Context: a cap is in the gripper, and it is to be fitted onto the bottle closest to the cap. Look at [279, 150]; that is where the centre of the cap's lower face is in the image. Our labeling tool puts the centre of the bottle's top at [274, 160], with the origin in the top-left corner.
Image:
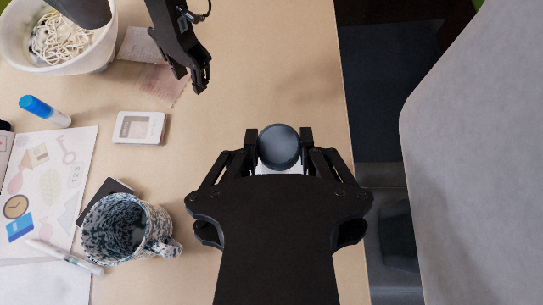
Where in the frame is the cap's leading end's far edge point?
[276, 129]
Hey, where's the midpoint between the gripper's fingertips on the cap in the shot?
[278, 139]
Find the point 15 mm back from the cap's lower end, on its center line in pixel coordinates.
[278, 145]
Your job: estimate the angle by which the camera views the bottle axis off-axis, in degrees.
17 deg
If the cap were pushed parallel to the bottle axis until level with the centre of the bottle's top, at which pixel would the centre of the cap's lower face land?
[281, 170]
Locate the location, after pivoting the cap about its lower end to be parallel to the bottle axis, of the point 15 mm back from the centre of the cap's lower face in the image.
[278, 142]
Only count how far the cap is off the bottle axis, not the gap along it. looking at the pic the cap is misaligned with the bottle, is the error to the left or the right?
to the right
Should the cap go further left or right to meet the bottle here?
left
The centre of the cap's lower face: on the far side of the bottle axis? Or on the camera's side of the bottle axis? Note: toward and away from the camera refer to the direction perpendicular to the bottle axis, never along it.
camera's side
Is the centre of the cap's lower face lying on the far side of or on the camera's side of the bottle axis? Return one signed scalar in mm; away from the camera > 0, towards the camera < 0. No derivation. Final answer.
-10.4
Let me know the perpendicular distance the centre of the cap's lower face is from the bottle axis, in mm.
11.7 mm
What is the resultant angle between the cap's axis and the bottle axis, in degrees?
6 deg
